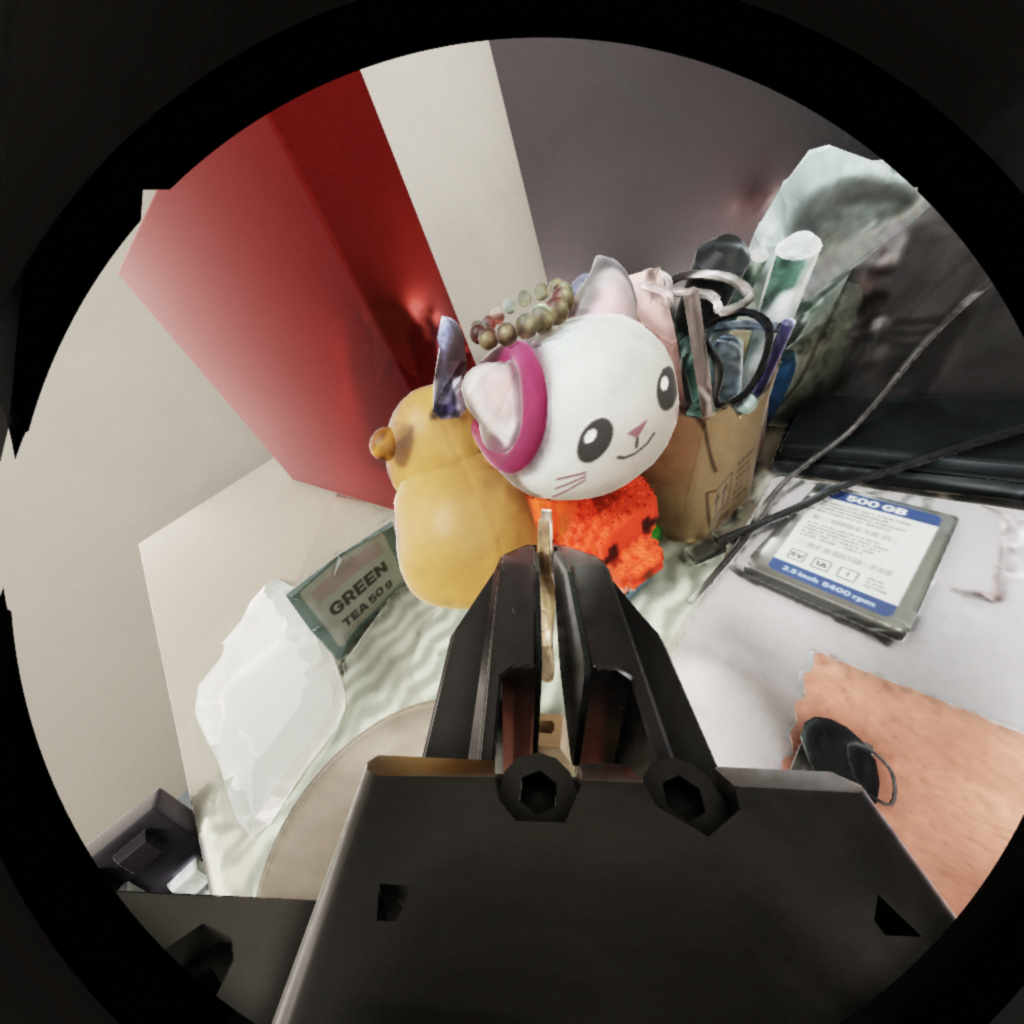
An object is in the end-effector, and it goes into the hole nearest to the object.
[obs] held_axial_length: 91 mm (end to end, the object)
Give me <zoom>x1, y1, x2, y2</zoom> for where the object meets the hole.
<zoom>490, 610, 630, 750</zoom>
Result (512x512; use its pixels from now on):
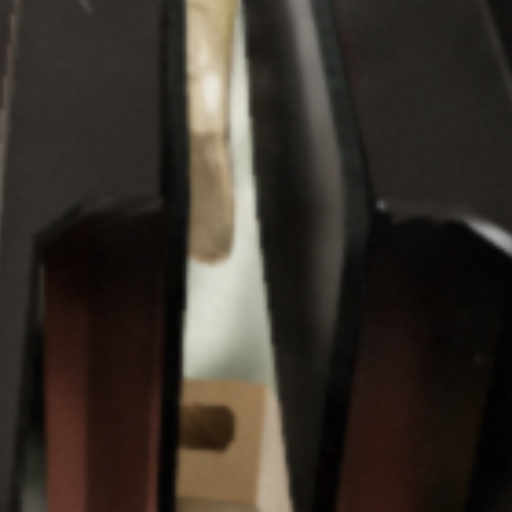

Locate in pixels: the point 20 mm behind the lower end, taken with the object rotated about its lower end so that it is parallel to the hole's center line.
[156, 167]

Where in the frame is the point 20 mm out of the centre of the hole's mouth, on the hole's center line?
[158, 358]

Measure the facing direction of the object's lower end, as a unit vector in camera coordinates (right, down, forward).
[0.06, 0.76, 0.65]

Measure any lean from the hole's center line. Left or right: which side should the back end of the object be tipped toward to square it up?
Left

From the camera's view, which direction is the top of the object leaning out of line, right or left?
Right

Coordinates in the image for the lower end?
[207, 257]

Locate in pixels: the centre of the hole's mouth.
[205, 427]

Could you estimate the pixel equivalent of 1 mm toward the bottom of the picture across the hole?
8.7

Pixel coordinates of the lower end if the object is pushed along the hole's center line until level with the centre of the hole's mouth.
[268, 363]

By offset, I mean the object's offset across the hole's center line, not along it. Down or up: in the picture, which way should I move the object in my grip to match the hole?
down

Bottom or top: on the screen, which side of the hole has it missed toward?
top

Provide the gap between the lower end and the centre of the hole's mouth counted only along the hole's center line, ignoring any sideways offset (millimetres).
28.6
